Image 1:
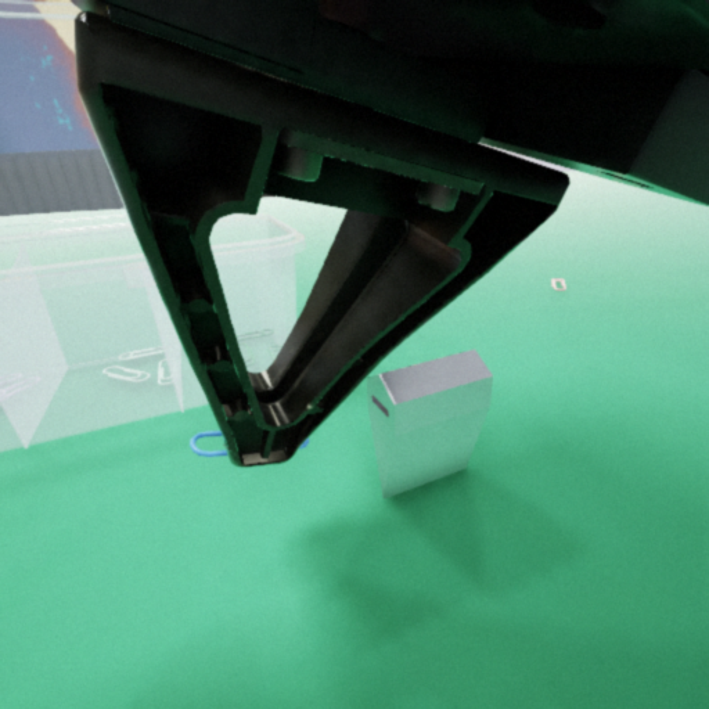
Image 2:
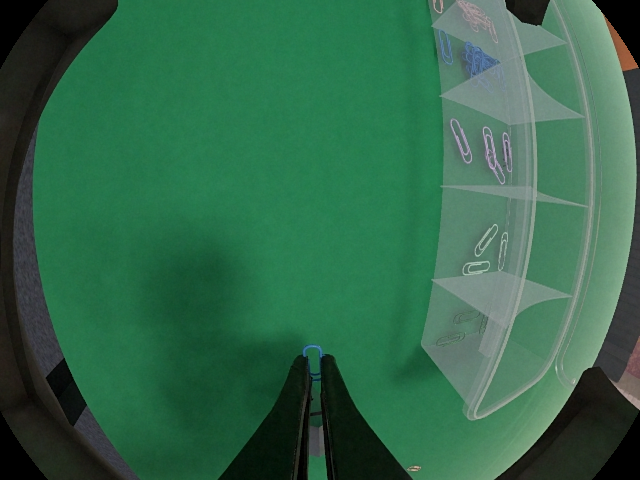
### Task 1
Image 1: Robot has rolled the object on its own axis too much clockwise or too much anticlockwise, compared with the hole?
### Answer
clockwise
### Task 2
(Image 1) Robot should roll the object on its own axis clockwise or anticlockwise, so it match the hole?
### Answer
anticlockwise
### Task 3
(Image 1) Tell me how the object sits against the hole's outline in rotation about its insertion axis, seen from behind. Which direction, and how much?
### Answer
Clockwise, 12 degrees
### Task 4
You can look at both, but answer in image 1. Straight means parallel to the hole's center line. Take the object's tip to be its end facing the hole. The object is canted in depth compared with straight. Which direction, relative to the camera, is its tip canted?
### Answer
Away from the camera
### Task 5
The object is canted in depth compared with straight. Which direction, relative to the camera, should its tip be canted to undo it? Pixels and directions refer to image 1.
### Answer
Toward the camera
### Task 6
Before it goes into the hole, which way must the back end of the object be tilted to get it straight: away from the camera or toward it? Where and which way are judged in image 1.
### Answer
The back end must be tilted 14° away from the camera.
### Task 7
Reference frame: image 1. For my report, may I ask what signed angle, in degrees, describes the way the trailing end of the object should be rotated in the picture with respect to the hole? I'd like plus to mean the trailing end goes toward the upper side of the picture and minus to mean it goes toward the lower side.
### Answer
-12°
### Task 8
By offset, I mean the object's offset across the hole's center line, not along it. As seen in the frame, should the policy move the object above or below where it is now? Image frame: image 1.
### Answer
Above
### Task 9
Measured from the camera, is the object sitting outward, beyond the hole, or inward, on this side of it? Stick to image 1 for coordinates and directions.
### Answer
Outward
